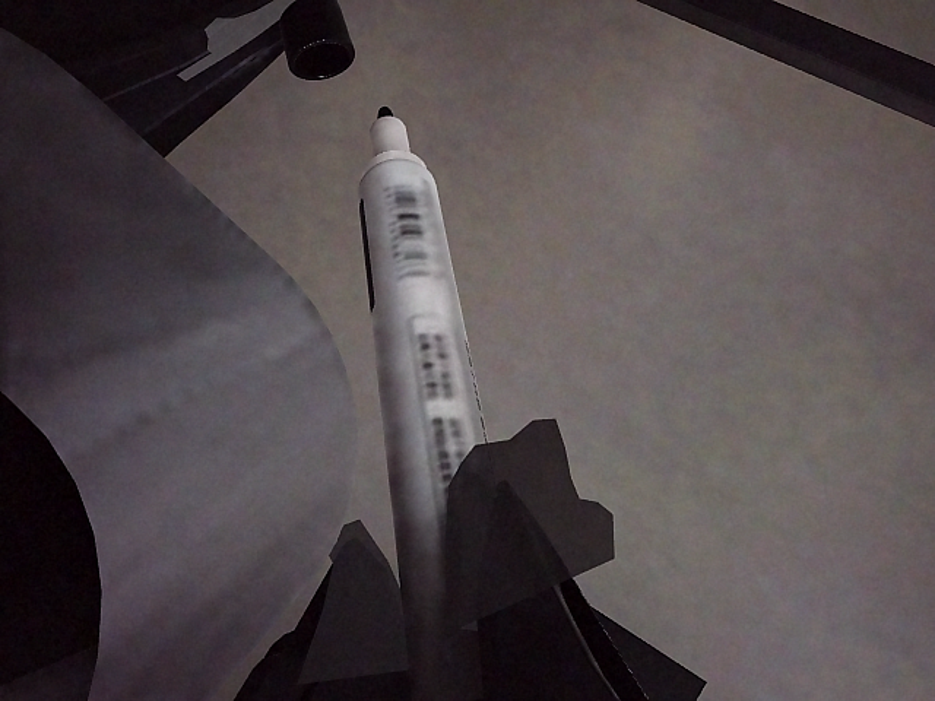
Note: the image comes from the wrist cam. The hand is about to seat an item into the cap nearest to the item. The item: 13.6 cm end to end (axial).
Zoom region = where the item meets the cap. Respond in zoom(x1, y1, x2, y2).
zoom(240, 0, 540, 300)
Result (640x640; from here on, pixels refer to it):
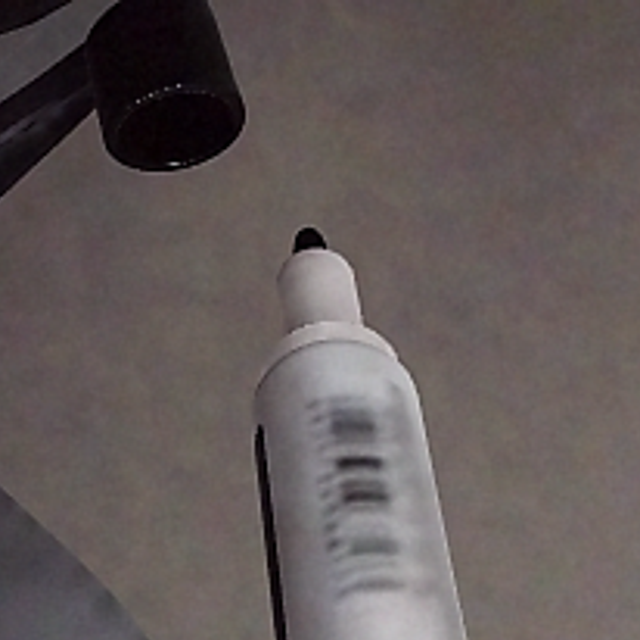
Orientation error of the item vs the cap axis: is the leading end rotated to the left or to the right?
Right
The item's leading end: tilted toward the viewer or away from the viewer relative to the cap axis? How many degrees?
Away, 26°
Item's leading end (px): (307, 233)
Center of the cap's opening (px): (176, 131)
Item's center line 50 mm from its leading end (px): (362, 584)
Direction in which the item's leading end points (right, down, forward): [-0.14, -0.73, 0.67]
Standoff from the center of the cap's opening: 14.6 mm
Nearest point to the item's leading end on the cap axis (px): (212, 259)
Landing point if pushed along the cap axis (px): (269, 105)
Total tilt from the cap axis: 27°
